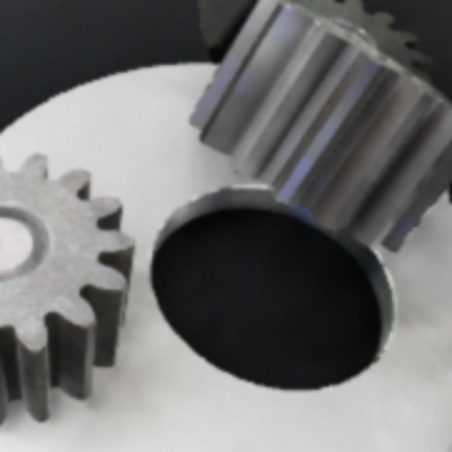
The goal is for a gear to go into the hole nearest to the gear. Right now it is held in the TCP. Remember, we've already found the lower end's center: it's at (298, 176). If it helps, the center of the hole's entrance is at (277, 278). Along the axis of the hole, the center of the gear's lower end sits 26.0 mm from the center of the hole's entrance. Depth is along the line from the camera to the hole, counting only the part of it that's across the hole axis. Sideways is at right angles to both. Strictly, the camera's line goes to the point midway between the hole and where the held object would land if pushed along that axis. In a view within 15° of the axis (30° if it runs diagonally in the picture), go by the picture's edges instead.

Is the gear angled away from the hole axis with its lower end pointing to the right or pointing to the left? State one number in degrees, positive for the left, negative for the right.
10
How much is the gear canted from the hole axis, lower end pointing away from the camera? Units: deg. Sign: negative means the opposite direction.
-30
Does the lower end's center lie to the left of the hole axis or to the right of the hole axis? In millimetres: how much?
3.6 mm left
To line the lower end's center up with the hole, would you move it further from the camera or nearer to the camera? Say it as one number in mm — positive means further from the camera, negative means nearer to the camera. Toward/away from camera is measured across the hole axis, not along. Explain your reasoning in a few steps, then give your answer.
Lower end at (298, 176), hole at (277, 278)
Gap along the axis ≈ 26.0 mm
Pushed straight in, it lands at (264, 261)
Its miss has a component of 10.9 px further from the camera
Scale that way ≈ 3.78 px/mm
Offset = 10.9 / 3.78 = 2.9 mm
Answer: -2.9
